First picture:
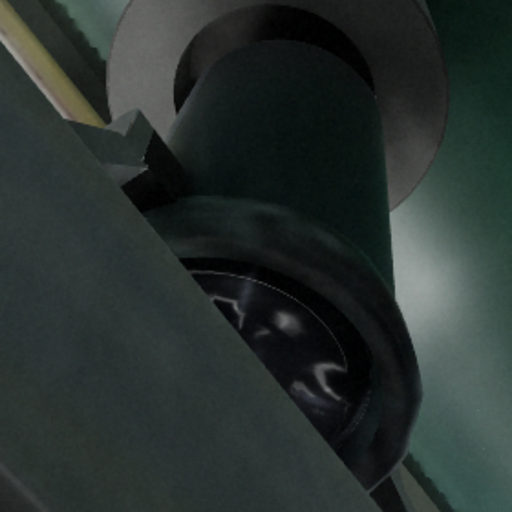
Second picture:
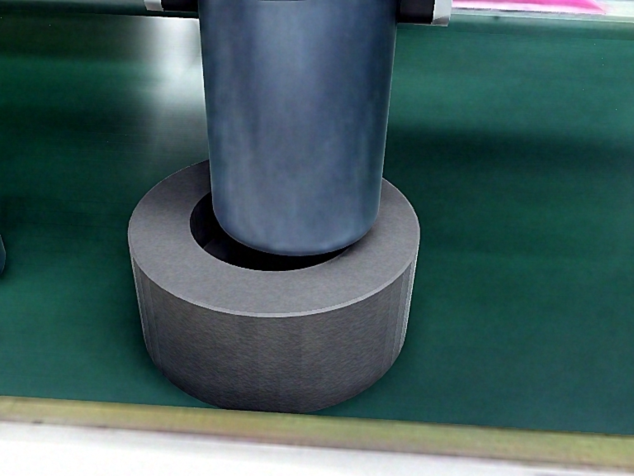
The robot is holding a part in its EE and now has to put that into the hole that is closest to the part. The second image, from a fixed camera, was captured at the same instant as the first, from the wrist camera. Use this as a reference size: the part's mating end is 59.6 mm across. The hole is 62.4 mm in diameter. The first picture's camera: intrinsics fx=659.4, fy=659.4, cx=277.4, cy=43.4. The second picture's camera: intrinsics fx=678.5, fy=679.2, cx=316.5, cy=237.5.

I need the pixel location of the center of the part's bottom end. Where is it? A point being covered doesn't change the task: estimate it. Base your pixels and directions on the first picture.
(283, 128)
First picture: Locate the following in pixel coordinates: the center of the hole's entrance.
(273, 102)
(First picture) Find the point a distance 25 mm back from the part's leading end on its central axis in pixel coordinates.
(273, 171)
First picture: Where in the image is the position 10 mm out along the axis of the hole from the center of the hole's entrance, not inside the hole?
(268, 116)
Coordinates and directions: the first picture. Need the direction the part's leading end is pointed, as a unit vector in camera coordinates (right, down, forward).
[0.12, -0.34, 0.93]
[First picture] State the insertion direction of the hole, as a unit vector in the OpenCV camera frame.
[0.11, -0.34, 0.93]
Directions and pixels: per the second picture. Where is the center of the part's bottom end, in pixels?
(296, 210)
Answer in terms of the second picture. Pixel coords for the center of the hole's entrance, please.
(275, 218)
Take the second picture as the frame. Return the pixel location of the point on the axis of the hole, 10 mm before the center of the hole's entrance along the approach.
(275, 195)
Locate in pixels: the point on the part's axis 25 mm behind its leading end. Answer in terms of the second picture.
(297, 149)
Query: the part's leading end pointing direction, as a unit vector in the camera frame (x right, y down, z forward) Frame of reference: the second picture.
[-0.03, 0.81, 0.59]
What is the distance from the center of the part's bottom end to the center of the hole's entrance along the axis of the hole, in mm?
4.4
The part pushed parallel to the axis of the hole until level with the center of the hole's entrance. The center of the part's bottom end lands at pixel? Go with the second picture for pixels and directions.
(296, 220)
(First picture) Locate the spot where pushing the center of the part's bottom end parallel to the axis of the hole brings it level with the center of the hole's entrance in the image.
(285, 121)
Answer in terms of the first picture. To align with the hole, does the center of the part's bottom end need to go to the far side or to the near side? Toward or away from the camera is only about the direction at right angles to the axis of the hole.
near side
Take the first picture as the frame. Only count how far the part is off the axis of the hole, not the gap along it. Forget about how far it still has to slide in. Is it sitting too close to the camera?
No
